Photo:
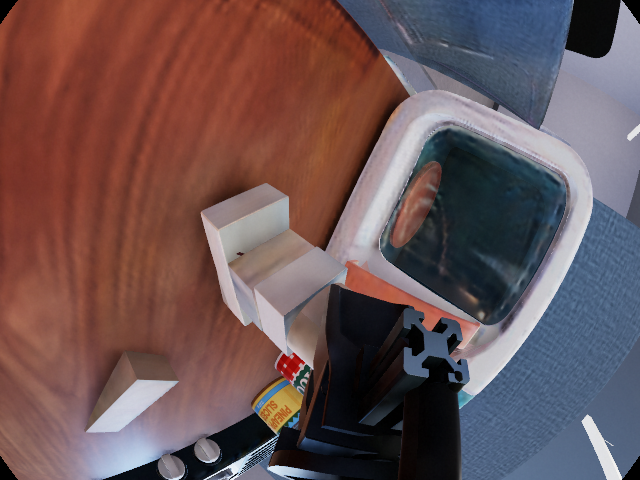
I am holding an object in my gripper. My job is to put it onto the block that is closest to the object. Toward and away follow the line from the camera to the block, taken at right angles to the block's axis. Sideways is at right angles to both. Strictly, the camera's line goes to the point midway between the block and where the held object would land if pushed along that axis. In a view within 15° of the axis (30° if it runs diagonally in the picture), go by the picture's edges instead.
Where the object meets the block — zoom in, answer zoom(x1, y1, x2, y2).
zoom(230, 210, 400, 380)
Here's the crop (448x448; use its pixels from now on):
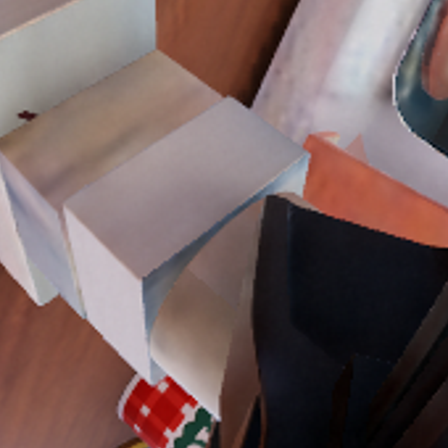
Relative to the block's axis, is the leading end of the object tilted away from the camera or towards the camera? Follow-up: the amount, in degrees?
1° towards
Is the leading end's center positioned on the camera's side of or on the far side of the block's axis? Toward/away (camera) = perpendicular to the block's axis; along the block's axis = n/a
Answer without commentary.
camera's side
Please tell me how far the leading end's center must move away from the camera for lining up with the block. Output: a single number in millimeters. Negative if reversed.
2.5
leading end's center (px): (229, 280)
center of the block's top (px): (228, 279)
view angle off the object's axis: 70°
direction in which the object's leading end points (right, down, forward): [-0.72, -0.49, 0.49]
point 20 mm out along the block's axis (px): (338, 372)
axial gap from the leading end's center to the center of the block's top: 1.1 mm
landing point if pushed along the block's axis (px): (223, 275)
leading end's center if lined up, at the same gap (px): (234, 284)
